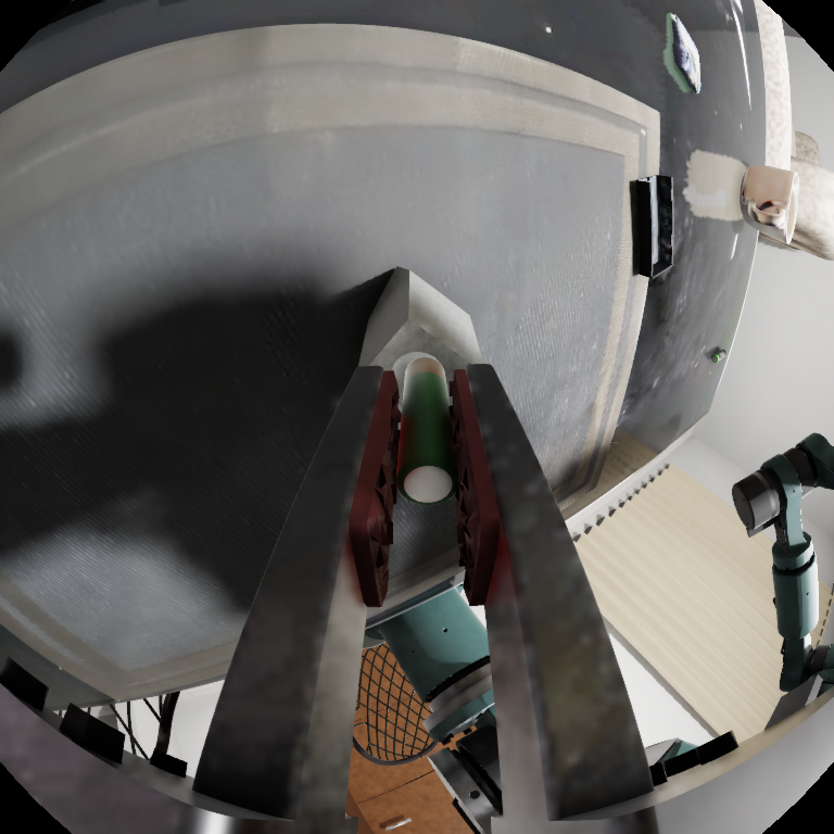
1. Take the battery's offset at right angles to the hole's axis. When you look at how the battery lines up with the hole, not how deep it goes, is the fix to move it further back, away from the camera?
Yes
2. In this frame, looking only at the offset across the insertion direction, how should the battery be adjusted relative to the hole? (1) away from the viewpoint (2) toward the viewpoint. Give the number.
1
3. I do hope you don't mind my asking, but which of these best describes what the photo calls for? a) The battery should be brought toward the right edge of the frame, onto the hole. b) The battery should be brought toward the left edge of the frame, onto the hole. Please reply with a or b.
b
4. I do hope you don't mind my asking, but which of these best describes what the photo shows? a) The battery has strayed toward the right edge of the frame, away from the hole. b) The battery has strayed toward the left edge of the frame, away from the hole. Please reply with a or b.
a
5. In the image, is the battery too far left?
No
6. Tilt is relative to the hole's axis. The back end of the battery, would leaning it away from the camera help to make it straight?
Yes
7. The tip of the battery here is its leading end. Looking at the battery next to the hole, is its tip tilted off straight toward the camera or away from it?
Its tip is tilted off away from the camera.
